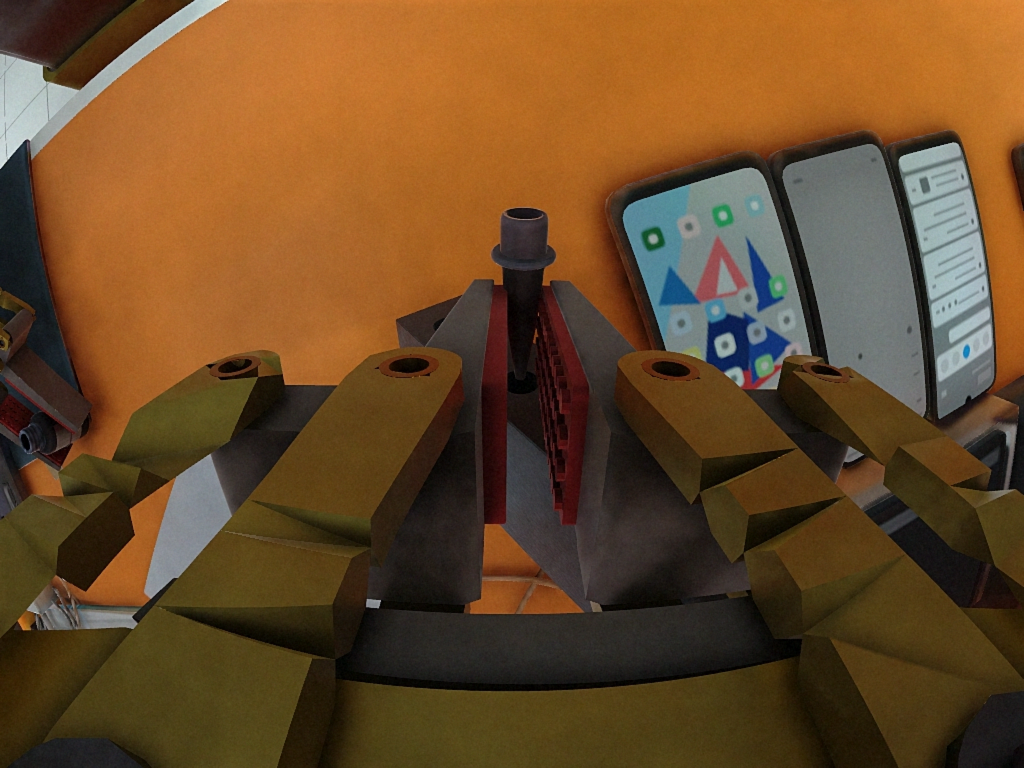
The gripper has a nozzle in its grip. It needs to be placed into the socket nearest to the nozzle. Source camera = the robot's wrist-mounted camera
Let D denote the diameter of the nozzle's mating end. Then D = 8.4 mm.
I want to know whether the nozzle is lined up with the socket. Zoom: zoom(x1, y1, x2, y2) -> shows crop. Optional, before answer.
zoom(440, 260, 640, 460)
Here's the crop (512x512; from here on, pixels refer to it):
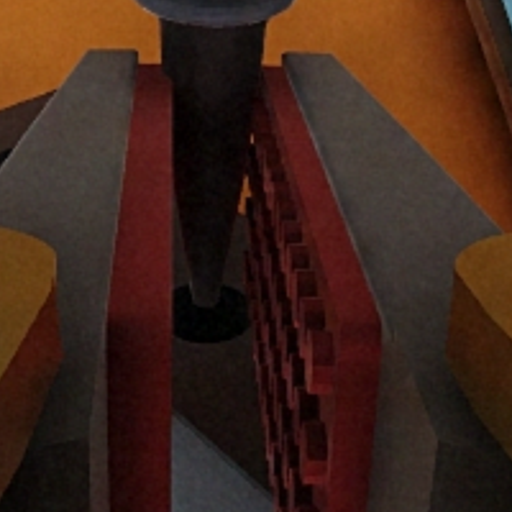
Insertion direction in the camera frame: [-0.01, 0.77, 0.63]
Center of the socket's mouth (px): (205, 312)
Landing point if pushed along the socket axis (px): (204, 347)
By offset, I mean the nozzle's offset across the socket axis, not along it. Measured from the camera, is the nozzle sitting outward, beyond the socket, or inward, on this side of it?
Inward
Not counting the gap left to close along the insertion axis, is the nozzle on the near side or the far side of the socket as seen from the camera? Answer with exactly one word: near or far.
near
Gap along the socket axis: 5.6 mm
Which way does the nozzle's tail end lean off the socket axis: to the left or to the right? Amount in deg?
0°
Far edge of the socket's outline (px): (206, 282)
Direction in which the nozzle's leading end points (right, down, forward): [-0.01, 0.79, 0.62]
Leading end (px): (205, 302)
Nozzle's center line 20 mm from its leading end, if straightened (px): (209, 122)
